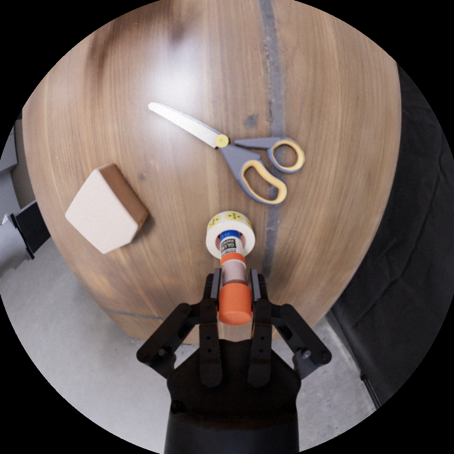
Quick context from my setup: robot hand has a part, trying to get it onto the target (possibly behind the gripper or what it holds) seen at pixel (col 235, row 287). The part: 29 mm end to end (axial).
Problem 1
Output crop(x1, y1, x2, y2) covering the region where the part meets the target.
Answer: crop(200, 260, 300, 360)
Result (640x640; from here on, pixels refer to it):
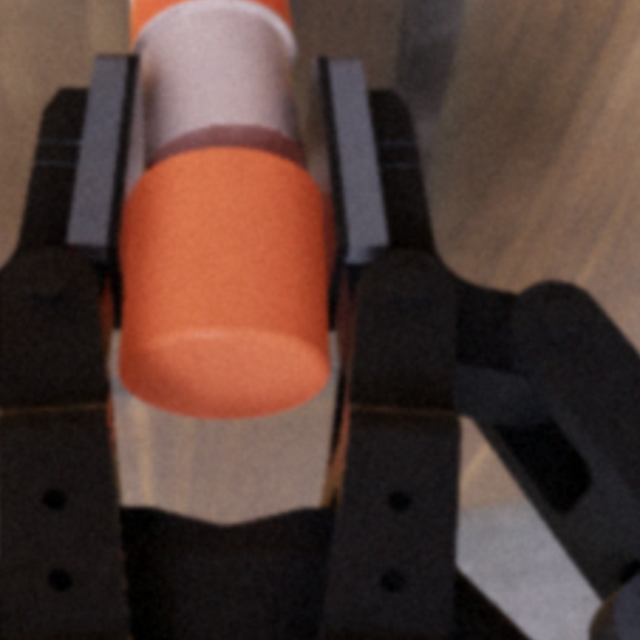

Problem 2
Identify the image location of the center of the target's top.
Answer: [225, 174]

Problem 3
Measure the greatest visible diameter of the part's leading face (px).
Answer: 190

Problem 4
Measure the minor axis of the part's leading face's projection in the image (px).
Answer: 107

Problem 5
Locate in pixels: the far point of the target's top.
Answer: [230, 219]

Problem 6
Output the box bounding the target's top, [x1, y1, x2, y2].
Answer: [144, 122, 306, 219]

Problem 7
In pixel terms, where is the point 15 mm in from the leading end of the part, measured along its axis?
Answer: [225, 293]

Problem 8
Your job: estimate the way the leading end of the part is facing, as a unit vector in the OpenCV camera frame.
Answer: [0.04, -0.53, 0.85]

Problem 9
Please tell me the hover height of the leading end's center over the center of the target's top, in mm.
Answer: 6.8

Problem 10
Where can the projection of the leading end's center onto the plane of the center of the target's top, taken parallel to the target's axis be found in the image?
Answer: [222, 167]

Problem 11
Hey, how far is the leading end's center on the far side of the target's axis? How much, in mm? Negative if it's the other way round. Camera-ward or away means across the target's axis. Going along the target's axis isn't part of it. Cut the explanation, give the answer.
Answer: -1.7

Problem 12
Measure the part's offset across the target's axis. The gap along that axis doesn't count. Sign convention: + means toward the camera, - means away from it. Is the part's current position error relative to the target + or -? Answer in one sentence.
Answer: The error is +.

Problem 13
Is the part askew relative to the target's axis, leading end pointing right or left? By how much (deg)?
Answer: 5 degrees right

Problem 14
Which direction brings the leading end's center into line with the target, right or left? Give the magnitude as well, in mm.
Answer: 0.4 mm right

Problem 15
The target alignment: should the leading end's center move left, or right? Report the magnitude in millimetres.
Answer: 0.4 mm right
